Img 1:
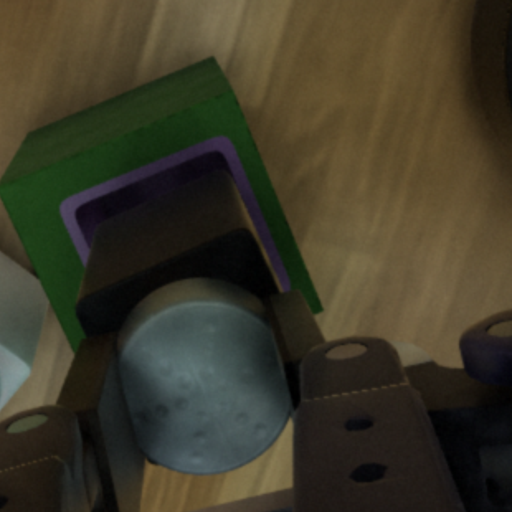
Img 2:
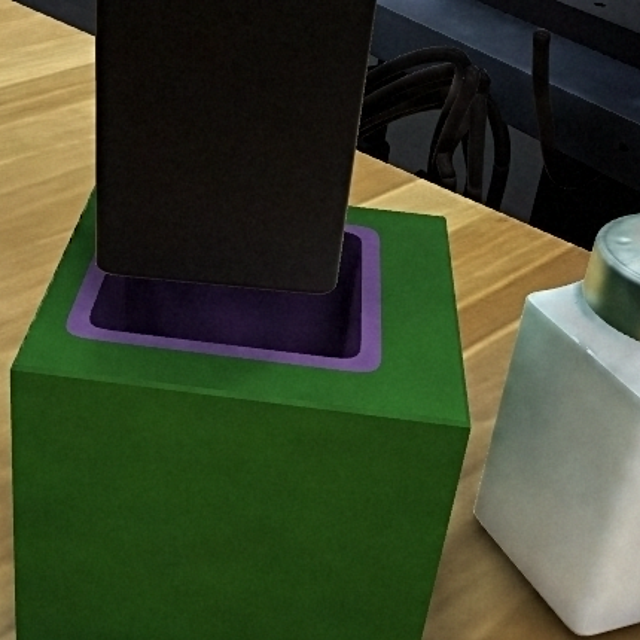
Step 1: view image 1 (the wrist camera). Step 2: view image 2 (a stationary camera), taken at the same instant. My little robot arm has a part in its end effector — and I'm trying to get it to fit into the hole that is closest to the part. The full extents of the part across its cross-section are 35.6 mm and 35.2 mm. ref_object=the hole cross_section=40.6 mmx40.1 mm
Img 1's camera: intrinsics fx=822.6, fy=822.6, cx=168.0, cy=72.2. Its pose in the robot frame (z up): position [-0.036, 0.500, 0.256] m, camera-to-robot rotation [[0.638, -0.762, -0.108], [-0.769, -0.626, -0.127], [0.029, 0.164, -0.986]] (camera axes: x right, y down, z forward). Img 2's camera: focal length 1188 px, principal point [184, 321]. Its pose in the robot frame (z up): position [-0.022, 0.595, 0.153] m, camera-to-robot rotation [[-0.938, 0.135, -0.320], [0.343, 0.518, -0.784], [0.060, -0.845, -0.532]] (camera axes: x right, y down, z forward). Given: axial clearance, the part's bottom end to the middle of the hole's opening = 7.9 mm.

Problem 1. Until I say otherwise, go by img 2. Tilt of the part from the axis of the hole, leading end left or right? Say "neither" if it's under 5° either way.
neither

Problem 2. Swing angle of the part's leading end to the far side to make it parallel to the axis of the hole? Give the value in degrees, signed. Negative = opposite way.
-4

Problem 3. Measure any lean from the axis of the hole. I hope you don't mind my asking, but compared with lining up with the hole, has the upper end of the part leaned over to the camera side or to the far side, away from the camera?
Camera side

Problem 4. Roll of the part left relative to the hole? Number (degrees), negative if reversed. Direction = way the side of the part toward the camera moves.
-2

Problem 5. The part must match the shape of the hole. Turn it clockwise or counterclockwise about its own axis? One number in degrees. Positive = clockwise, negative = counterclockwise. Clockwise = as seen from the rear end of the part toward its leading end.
2

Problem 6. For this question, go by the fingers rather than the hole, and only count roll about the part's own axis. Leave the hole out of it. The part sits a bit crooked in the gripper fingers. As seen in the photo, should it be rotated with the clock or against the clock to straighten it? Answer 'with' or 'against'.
with

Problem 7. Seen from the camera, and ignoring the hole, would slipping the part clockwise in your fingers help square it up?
Yes

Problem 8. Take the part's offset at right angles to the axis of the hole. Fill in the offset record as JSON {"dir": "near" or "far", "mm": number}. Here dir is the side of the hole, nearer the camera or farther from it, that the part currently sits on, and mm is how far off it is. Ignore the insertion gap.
{"dir": "far", "mm": 0.9}

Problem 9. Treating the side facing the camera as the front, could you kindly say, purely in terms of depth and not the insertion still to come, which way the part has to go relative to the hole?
Toward the front
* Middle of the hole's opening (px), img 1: [176, 248]
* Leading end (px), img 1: [188, 259]
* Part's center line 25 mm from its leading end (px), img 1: [193, 297]
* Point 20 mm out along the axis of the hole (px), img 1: [179, 281]
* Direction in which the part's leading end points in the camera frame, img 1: [-0.01, -0.10, 0.99]
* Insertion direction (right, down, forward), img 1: [-0.03, -0.16, 0.99]
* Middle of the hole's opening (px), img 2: [234, 276]
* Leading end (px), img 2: [223, 228]
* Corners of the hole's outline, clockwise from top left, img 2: [131, 207], [362, 233], [360, 361], [84, 327]
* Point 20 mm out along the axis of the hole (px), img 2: [245, 162]
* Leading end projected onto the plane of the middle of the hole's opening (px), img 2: [219, 272]
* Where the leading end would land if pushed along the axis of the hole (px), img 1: [187, 247]
